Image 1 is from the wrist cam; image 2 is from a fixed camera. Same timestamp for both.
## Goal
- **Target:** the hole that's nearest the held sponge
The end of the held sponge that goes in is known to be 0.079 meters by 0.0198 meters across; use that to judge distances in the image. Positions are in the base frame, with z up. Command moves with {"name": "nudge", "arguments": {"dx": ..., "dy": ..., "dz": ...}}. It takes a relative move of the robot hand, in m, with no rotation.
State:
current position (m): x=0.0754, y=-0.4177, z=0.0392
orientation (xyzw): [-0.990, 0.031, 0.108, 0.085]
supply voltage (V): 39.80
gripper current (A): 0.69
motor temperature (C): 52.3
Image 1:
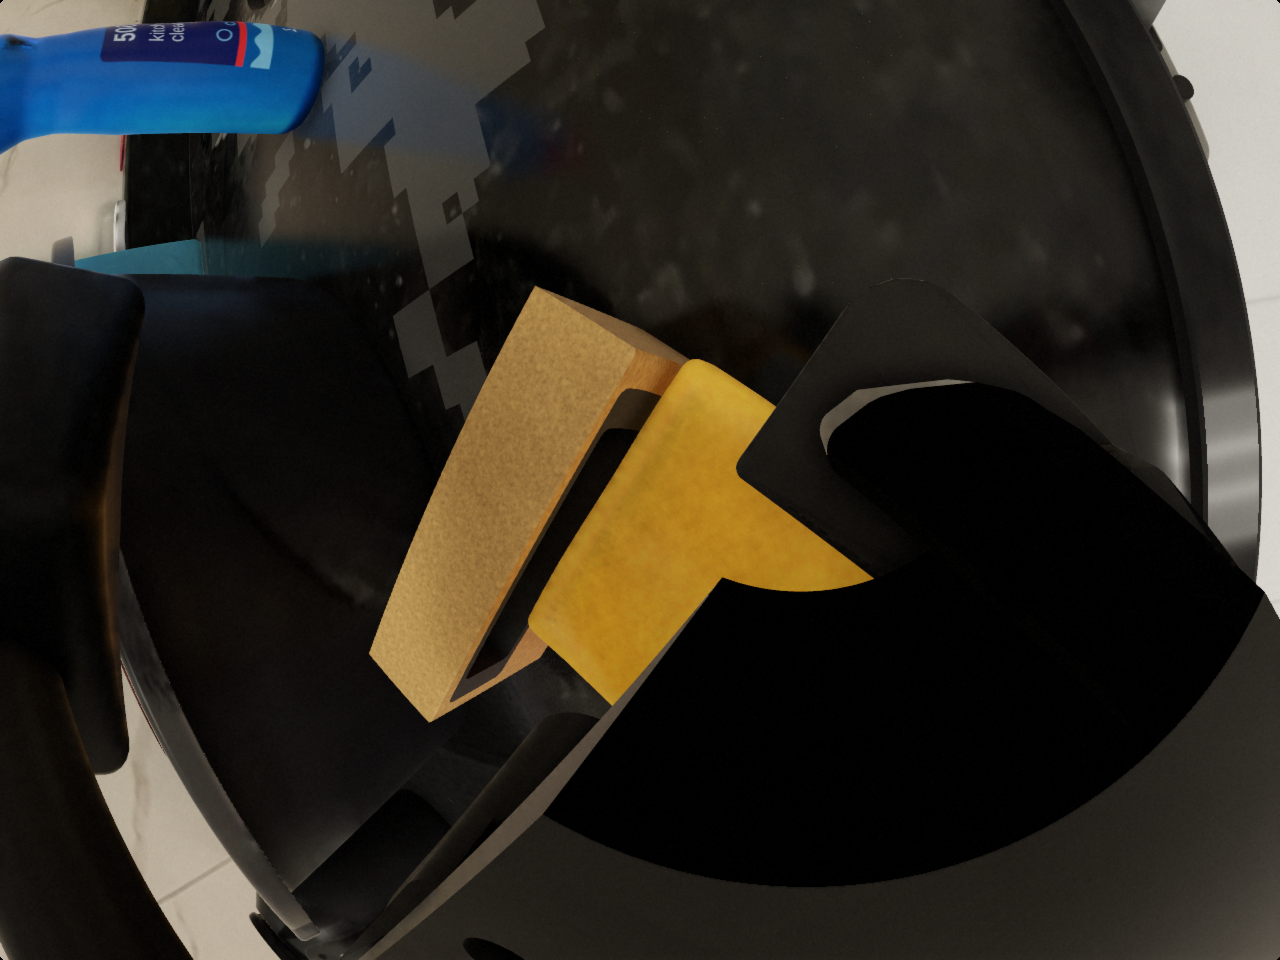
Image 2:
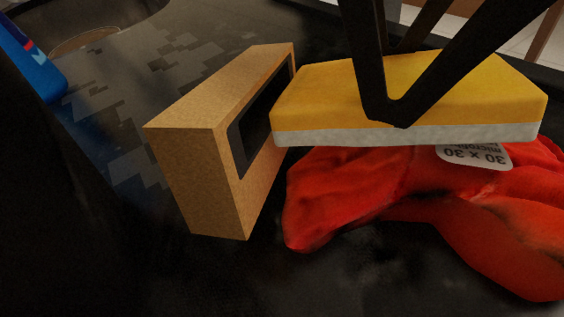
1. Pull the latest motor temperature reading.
52.3 C

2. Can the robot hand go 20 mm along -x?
{"name": "nudge", "arguments": {"dx": -0.0200, "dy": 0.0000, "dz": 0.0000}}
